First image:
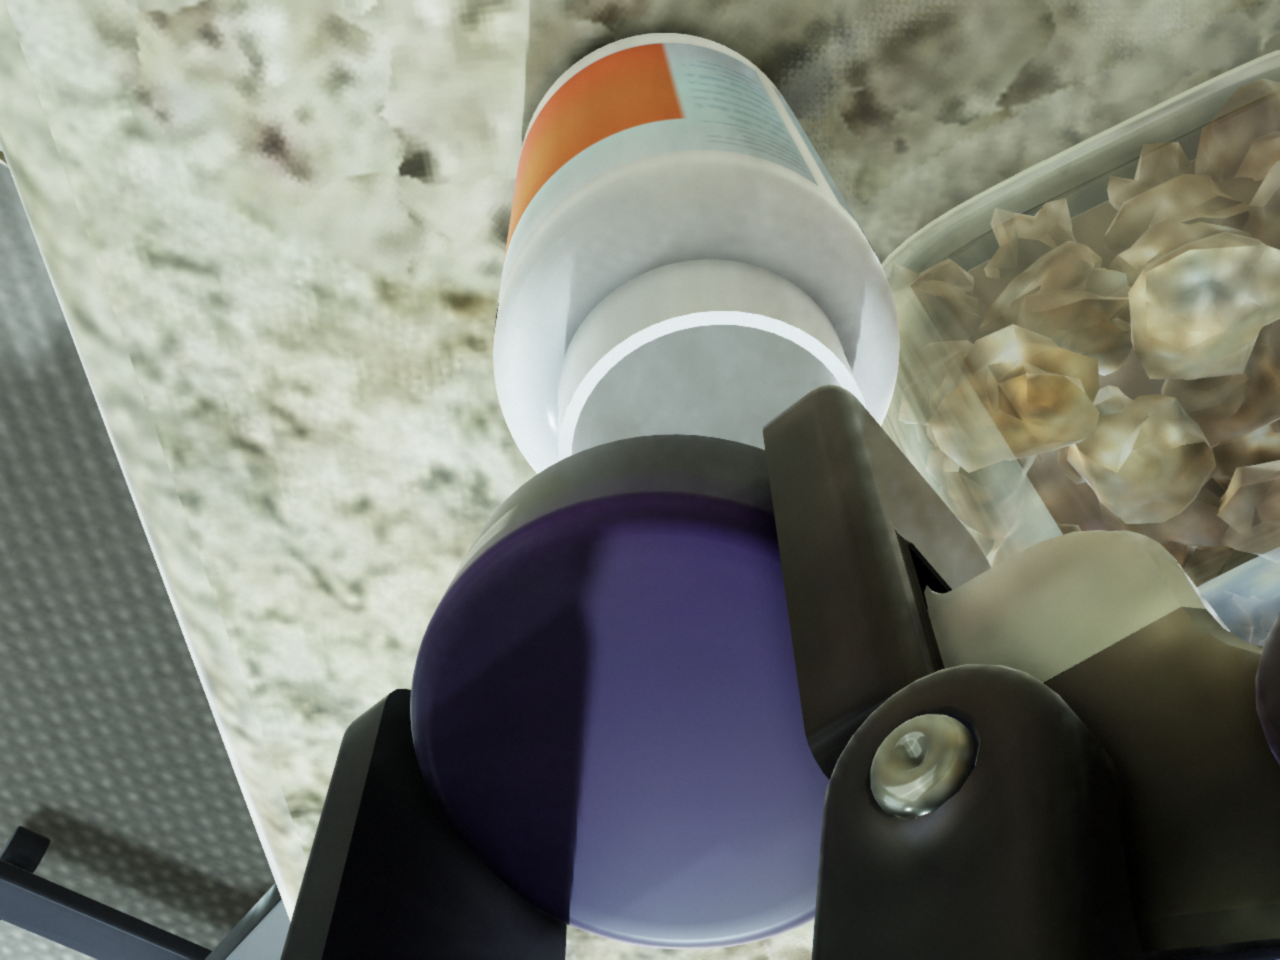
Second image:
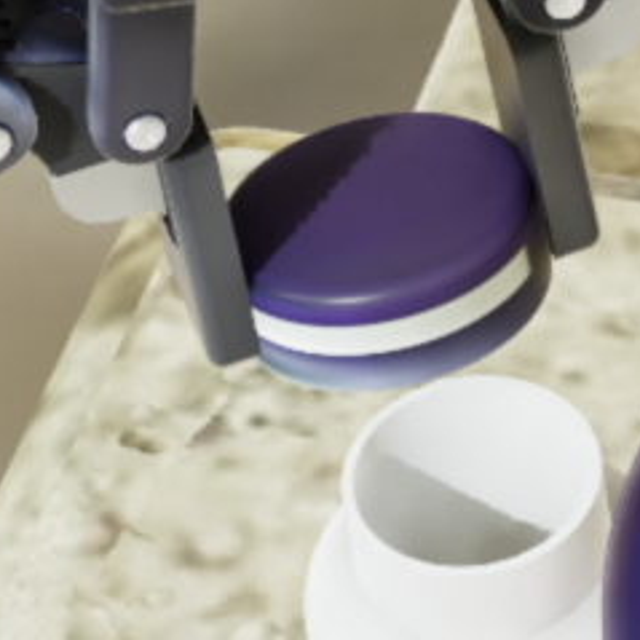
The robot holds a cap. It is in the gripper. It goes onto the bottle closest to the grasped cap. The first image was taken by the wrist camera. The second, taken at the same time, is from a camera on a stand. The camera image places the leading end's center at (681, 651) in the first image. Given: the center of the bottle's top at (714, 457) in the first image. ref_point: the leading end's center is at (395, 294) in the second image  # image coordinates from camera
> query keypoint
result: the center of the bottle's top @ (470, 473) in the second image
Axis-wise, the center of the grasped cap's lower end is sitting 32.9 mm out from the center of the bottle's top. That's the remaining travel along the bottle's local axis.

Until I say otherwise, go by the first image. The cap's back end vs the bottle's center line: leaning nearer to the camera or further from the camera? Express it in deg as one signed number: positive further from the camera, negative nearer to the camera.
-9
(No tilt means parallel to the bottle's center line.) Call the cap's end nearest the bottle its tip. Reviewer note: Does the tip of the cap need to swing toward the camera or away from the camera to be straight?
The tip needs to swing 9° toward the camera.
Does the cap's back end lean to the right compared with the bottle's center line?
no
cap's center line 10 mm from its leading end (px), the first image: (671, 714)
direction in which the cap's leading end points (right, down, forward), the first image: [0.10, -0.37, 0.92]
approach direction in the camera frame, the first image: [-0.04, -0.50, 0.86]
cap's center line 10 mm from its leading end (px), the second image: (379, 230)
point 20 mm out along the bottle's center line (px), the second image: (452, 371)
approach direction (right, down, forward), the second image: [0.13, 0.71, 0.70]
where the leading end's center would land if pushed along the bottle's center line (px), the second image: (427, 465)
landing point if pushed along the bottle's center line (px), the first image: (659, 462)
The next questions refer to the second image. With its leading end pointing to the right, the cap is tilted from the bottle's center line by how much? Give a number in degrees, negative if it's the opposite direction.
3
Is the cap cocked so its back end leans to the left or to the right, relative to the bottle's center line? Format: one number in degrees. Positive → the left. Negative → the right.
3
